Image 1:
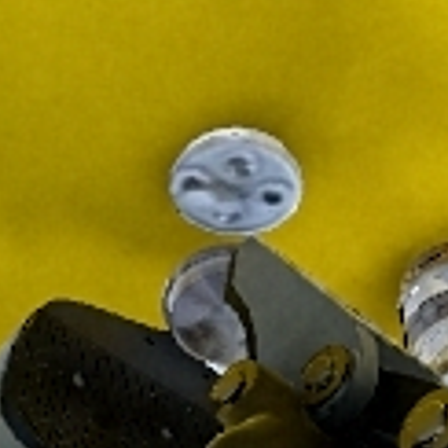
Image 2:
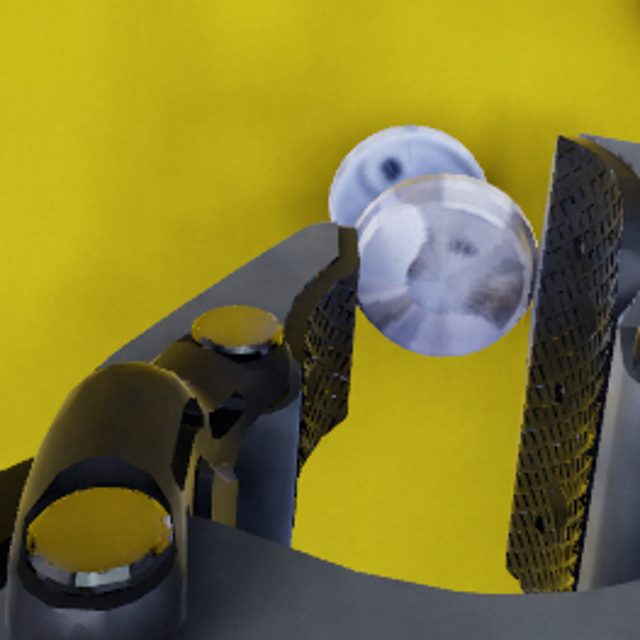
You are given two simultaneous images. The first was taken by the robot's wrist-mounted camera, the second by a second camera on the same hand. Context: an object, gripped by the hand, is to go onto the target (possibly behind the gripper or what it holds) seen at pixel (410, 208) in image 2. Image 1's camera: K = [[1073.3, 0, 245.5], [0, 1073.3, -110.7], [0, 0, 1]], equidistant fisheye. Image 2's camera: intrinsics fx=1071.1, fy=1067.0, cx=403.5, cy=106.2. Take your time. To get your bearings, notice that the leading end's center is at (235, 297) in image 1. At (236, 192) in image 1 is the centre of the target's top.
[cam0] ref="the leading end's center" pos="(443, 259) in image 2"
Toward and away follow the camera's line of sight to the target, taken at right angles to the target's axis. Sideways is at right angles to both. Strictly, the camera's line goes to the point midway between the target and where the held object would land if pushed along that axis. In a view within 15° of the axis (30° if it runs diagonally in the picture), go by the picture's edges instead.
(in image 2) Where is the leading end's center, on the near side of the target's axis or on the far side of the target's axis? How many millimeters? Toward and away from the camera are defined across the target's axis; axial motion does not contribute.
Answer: near side, 0.4 mm
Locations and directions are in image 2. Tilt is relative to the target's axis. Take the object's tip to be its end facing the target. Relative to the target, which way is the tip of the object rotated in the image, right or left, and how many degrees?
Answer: Right, 10 degrees
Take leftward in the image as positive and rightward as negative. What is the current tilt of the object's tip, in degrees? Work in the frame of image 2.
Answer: -10°
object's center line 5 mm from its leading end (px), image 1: (235, 315)
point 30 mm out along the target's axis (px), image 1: (235, 309)
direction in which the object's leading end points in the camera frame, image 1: [-0.02, -0.31, 0.95]
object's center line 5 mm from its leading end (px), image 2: (443, 275)
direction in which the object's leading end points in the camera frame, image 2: [0.03, -0.31, 0.95]
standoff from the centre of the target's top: 25.8 mm
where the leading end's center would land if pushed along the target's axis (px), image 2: (418, 202)
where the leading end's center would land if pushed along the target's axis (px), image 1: (236, 198)
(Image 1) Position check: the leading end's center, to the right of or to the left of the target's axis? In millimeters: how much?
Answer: 0.0 mm
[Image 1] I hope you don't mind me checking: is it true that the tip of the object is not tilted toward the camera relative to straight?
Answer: Yes
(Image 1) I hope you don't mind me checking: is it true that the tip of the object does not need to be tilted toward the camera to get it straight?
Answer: No
